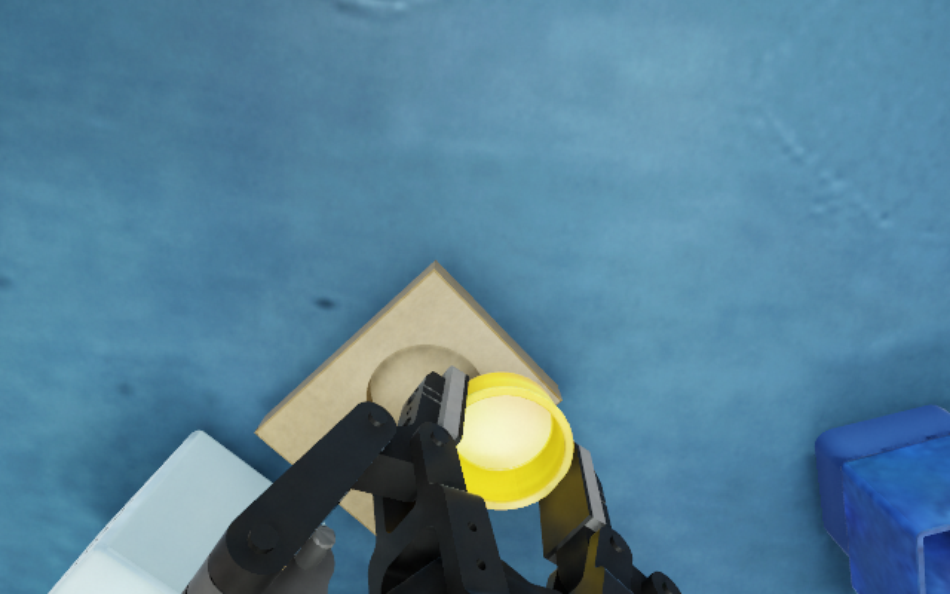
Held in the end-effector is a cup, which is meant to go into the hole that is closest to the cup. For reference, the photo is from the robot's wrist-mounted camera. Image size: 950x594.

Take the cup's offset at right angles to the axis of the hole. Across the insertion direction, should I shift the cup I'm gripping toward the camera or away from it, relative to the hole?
I should shift it toward the camera.

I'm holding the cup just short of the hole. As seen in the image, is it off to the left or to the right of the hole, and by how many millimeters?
To the right, 27.5 mm

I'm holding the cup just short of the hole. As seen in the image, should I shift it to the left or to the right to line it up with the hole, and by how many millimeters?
To the left, 27.5 mm
